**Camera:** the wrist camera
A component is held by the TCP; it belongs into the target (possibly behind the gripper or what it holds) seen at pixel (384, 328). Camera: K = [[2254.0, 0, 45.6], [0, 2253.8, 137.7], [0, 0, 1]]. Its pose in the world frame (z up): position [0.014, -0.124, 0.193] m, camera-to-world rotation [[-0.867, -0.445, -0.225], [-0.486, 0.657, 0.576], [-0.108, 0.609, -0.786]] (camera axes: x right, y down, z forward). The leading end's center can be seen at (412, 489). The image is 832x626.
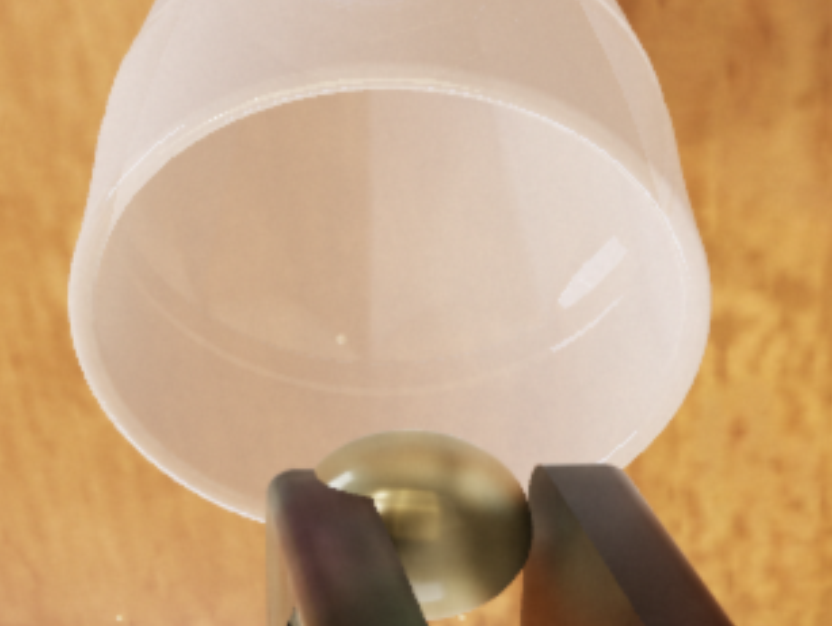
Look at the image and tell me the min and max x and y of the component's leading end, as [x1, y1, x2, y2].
[303, 415, 523, 559]
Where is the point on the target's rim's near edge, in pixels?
(378, 92)
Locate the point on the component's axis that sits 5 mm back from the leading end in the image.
(412, 542)
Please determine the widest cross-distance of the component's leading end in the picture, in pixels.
221 px
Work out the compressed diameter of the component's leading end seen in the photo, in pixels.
144 px
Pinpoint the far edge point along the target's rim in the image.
(389, 530)
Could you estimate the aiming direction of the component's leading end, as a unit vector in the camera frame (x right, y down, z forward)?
[0.13, -0.66, 0.74]
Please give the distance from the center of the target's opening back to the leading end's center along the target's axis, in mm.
17.0 mm
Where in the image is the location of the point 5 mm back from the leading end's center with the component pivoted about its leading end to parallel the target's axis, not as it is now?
(414, 540)
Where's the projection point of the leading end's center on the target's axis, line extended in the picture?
(386, 484)
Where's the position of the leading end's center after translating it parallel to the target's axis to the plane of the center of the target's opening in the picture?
(408, 333)
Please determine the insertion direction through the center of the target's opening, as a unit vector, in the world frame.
[0.00, 0.00, -1.00]
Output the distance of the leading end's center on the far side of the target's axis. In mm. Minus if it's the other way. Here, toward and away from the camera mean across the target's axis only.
0.6
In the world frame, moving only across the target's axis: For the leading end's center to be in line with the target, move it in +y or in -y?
+y
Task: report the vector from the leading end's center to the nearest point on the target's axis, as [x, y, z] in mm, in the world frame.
[1.9, 0.7, 0.0]
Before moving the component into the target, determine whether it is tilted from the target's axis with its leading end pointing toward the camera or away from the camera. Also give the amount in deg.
Toward, 4 degrees
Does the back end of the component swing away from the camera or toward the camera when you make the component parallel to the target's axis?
Toward
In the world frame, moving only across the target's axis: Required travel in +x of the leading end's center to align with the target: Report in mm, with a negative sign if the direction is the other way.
1.9
